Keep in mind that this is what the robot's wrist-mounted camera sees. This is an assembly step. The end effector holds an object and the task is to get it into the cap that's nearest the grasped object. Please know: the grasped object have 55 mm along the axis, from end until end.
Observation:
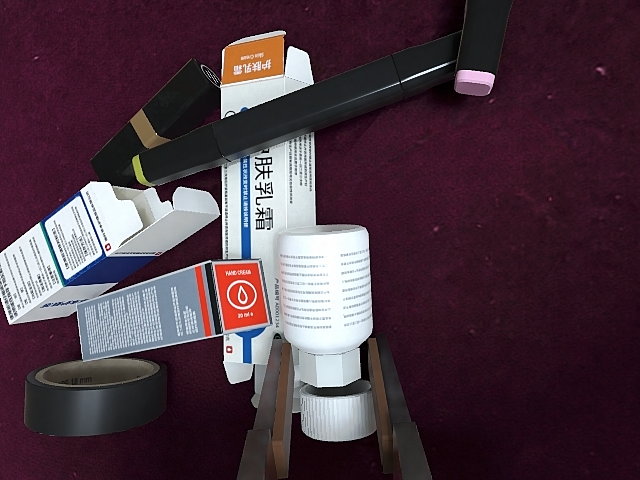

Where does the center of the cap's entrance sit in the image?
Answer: [337, 387]
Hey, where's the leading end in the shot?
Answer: [330, 374]
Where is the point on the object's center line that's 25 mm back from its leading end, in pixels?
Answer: [327, 309]
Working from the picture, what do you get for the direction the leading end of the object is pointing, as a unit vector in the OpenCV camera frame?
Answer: [0.06, 0.99, 0.11]
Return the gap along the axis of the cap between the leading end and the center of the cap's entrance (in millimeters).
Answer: 5.4
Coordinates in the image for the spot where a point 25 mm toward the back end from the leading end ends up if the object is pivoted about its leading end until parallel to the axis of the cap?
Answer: [326, 308]
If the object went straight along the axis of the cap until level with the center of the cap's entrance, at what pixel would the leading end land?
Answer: [331, 389]
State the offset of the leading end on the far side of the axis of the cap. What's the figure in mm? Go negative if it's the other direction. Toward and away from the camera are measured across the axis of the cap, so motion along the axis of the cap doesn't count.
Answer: -2.1
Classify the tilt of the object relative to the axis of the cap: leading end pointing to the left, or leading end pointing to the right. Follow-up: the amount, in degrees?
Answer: 0°
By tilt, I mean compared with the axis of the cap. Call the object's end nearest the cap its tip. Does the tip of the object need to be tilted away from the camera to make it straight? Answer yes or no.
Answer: no
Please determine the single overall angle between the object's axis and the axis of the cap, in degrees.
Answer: 9
